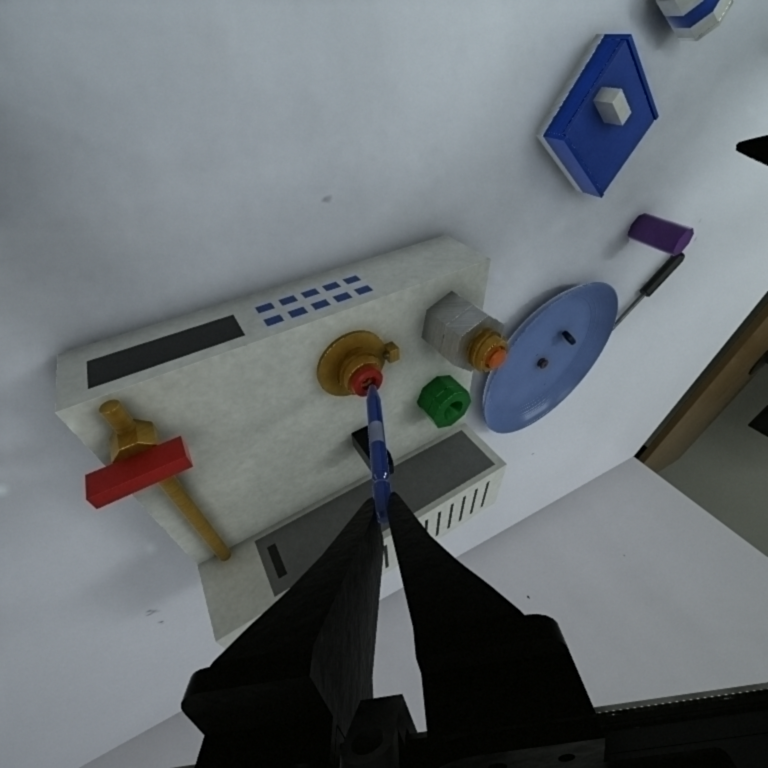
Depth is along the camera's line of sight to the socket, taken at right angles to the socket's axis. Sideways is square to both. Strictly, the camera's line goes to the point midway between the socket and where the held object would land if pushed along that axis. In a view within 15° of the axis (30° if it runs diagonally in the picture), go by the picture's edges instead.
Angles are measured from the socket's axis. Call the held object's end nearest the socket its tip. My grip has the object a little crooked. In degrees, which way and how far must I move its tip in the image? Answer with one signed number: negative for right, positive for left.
23°
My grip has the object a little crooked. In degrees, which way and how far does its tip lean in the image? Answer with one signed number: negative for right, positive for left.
-23°
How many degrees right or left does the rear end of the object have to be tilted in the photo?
23° right.
